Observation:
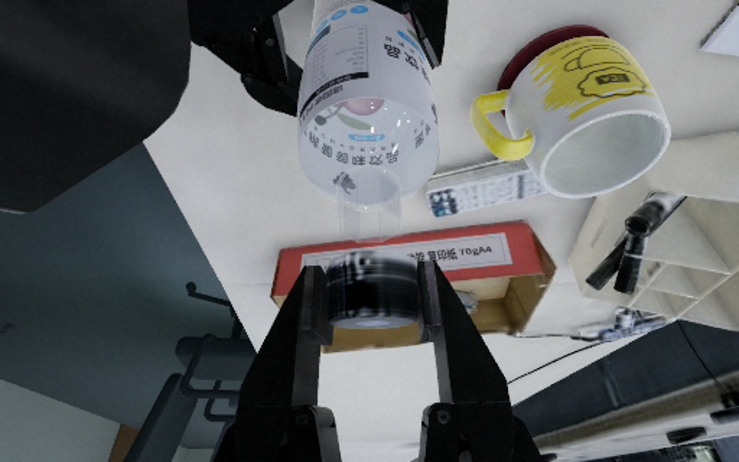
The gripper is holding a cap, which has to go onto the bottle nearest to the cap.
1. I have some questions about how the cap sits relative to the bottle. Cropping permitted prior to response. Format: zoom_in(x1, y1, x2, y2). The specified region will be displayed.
zoom_in(280, 120, 490, 330)
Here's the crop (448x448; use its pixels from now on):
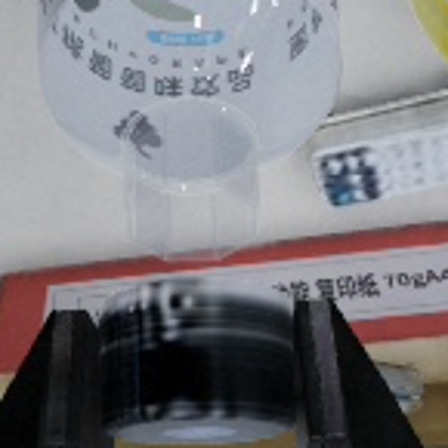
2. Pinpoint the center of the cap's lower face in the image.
(195,308)
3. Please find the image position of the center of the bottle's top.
(191,225)
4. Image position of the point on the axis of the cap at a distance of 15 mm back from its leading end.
(197,399)
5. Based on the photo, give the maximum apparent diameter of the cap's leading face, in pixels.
194 px
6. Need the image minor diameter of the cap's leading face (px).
57 px
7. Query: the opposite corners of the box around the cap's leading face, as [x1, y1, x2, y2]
[99, 276, 293, 333]
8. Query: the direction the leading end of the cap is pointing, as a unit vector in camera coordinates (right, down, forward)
[-0.02, -0.93, 0.38]
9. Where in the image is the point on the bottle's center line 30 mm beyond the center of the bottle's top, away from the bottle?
(196,374)
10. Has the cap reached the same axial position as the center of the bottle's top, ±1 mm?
no
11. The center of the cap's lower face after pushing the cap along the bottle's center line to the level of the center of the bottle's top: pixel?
(192,212)
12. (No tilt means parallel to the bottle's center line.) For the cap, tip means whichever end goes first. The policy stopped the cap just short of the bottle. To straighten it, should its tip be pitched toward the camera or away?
Its tip should be pitched away from the camera.
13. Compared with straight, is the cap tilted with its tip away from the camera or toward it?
It's tilted with its tip toward the camera.
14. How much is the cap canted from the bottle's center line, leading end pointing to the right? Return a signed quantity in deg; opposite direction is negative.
0.3
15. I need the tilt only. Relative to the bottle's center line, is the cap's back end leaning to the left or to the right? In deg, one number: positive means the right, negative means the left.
-0.3
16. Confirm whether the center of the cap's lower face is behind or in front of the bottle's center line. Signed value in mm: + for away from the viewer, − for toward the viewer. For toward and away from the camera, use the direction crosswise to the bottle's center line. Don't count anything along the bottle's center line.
-4
